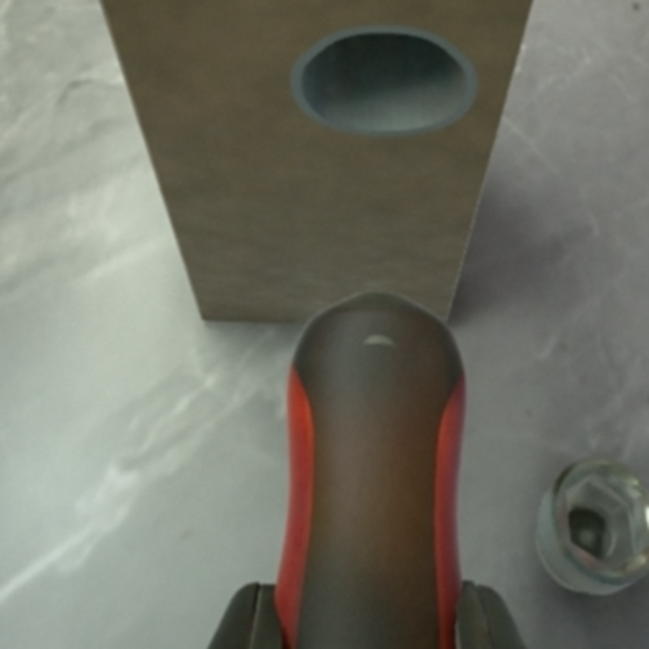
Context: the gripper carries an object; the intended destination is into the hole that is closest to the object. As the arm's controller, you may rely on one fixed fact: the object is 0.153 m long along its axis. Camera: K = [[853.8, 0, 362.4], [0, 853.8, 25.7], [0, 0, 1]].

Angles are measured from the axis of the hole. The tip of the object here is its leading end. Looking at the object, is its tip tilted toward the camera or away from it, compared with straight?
toward
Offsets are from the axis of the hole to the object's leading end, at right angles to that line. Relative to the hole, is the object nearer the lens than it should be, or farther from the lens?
Farther
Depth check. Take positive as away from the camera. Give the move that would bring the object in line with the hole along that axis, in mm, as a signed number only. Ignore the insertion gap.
-2.5
